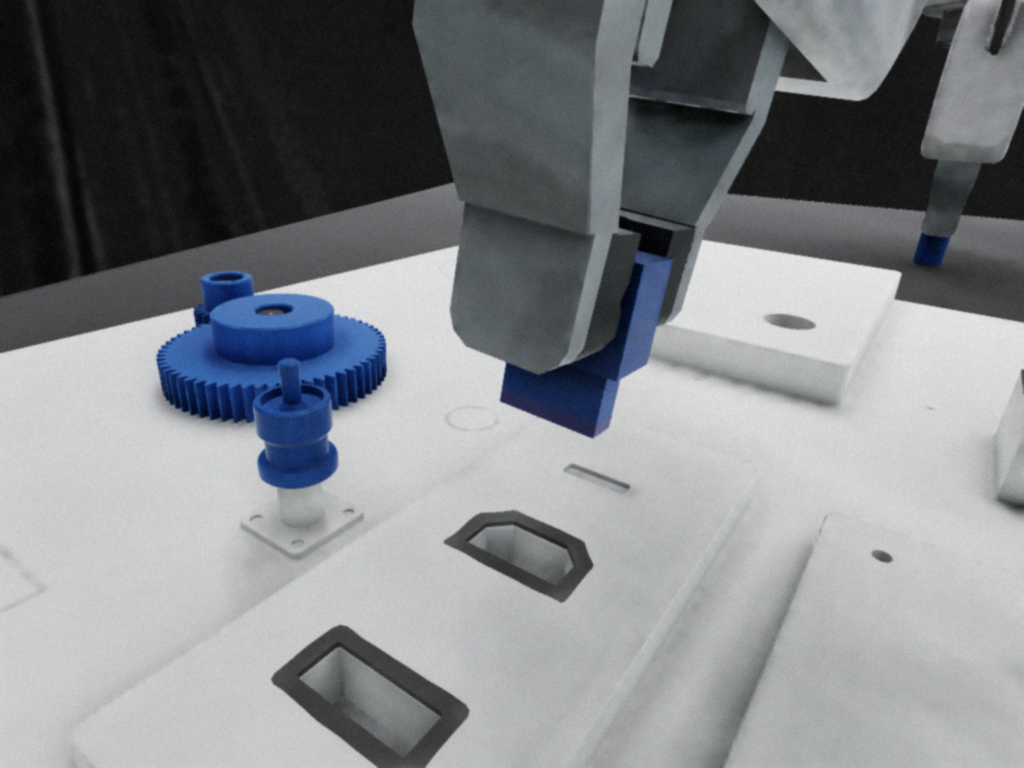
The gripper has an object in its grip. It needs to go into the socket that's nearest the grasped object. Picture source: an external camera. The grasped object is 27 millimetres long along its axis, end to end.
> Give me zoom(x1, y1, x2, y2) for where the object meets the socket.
zoom(310, 330, 670, 690)
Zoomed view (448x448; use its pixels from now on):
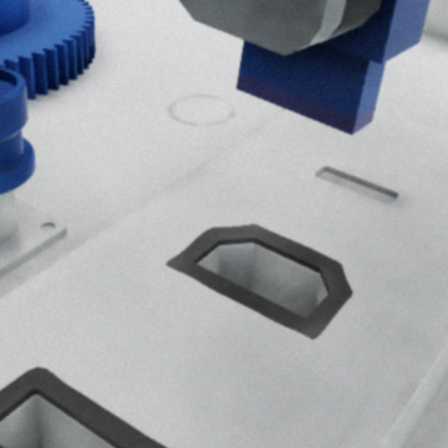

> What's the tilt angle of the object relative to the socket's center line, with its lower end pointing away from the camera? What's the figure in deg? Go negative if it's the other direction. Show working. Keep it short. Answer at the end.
Lower end at [306, 102]
10 mm back along its center line: [321, 29]
If it were straight, that would be at [312, 30]
The difference has a component of 2.0 px further from the camera
At about 2.97 px/mm, that's 2.0 / 2.97 = 0.7 mm
Its back end leans asin(0.7 / 10) = 4° that way, so its lower end points nearer to the camera
Answer: -4

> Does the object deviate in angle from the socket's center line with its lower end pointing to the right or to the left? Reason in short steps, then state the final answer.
Lower end at [306, 102]
10 mm back along its center line: [321, 29]
If it were straight, that would be at [312, 30]
The difference has a component of 8.9 px to the right
At about 8.15 px/mm, that's 8.9 / 8.15 = 1.1 mm
Its back end leans asin(1.1 / 10) = 6° that way, so its lower end points to the left
Answer: left

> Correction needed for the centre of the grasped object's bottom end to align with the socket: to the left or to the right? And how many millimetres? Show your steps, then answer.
Lower end at [306, 102], socket at [267, 270]
Gap along the axis ≈ 25.1 mm
Pushed straight in, it lands at [293, 261]
Its miss has a component of 25.7 px to the right
Scale that way ≈ 7.17 px/mm
Offset = 25.7 / 7.17 = 3.6 mm
Answer: left, 3.6 mm

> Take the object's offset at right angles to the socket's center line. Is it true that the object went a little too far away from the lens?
Yes

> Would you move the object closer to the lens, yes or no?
Yes

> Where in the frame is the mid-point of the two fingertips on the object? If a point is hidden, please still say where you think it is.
[327, 15]

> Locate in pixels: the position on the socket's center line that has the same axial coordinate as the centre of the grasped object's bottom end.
[277, 109]
